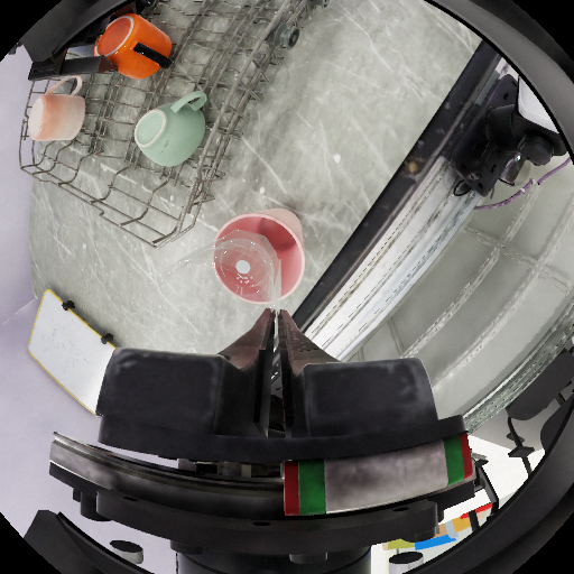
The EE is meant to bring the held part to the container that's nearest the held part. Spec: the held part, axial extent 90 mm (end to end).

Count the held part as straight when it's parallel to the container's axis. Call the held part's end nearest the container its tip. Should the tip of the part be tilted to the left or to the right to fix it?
The tip should be tilted to the right.
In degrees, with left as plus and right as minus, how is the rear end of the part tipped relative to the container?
-3°
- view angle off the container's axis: 25 degrees
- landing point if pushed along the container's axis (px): [245, 263]
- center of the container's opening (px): [255, 261]
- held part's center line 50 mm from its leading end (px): [228, 291]
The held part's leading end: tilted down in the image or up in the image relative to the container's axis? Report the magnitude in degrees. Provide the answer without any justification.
up, 2 degrees
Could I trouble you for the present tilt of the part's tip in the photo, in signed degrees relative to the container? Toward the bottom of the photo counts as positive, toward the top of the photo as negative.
-2°
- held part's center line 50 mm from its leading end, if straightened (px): [224, 288]
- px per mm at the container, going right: 1.1
